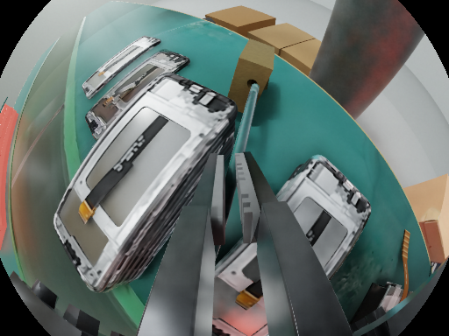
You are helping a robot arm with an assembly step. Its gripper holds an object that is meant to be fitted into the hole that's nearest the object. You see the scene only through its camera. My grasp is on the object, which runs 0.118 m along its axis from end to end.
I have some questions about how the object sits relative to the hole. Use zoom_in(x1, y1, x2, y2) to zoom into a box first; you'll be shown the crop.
zoom_in(210, 50, 310, 150)
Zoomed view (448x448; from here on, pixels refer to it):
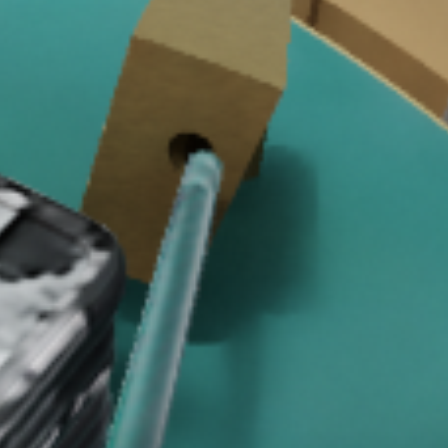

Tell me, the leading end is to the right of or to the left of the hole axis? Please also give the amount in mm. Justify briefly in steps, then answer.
Leading end at (206, 164), hole at (191, 155)
Gap along the axis ≈ 4.3 mm
Pushed straight in, it lands at (209, 151)
Its miss has a component of 16.5 px to the right
Scale that way ≈ 6.25 px/mm
Offset = 16.5 / 6.25 = 2.6 mm
So: 2.6 mm right

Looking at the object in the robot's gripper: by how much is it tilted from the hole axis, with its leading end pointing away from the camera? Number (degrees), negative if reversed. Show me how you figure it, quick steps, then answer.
If it were straight, the object would be seen about 32° from end-on
It's seen about 38° from end-on
Its back end leans 38 - 32 = 6° further from the camera, so its leading end points nearer to the camera
So: -6

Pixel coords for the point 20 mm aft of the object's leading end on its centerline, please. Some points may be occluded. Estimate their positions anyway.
(185, 249)

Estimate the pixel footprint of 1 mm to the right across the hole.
6.2

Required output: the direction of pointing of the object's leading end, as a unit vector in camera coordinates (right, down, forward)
[0.26, -0.89, 0.37]

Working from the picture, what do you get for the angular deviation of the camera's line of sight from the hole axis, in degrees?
31

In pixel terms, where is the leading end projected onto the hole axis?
(188, 168)

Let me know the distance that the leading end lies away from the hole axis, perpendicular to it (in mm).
3.1
